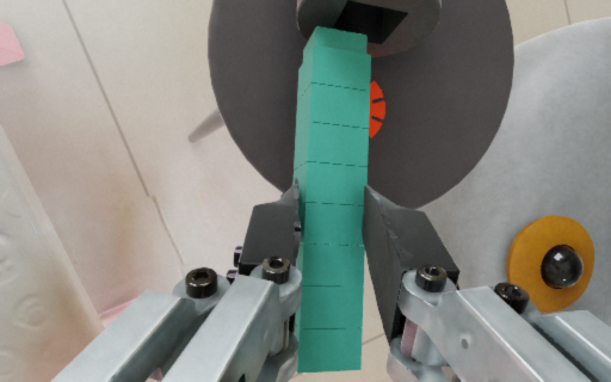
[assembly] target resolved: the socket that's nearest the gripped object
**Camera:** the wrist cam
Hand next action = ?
Move the gripped object 11 mm right and 4 mm closer to the camera. Then push it straight in.
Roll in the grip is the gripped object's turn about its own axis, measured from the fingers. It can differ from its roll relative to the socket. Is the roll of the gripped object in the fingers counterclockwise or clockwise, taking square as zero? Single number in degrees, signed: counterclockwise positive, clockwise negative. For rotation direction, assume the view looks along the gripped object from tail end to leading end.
-13
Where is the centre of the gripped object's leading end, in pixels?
(333, 42)
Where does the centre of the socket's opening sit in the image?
(366, 24)
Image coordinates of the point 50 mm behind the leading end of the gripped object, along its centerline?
(327, 178)
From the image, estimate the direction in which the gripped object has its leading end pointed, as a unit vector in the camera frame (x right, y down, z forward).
[0.05, -0.99, 0.10]
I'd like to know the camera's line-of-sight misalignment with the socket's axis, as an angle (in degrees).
58 deg
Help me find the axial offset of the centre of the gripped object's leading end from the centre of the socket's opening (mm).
5 mm
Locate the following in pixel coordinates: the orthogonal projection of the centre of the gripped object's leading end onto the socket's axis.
(365, 37)
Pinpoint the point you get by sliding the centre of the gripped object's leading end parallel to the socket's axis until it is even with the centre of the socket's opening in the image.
(334, 30)
